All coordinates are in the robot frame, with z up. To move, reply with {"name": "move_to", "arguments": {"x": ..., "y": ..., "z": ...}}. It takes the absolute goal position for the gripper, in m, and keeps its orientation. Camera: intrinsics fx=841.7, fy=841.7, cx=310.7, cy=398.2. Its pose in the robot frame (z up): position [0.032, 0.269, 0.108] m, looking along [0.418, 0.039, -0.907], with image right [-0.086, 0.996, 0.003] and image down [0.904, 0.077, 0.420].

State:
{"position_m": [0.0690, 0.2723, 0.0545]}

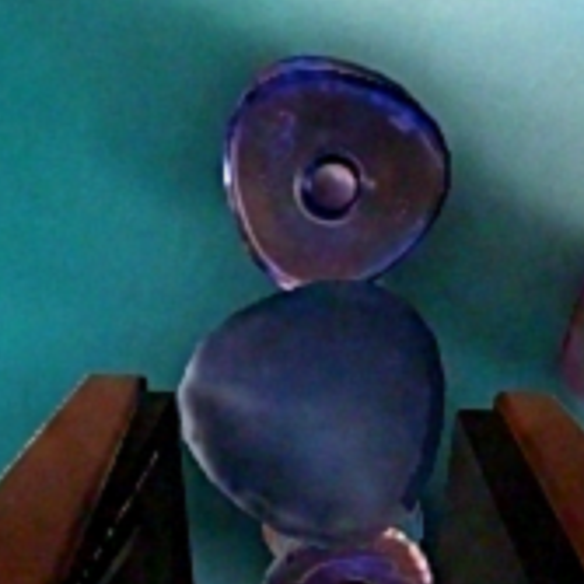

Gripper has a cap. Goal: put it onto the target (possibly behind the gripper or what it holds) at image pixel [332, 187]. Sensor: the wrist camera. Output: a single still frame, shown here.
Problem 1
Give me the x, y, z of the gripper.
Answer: [0.0690, 0.2723, 0.0545]
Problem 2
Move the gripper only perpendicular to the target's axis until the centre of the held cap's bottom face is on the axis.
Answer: {"name": "move_to", "arguments": {"x": 0.0577, "y": 0.2729, "z": 0.0545}}
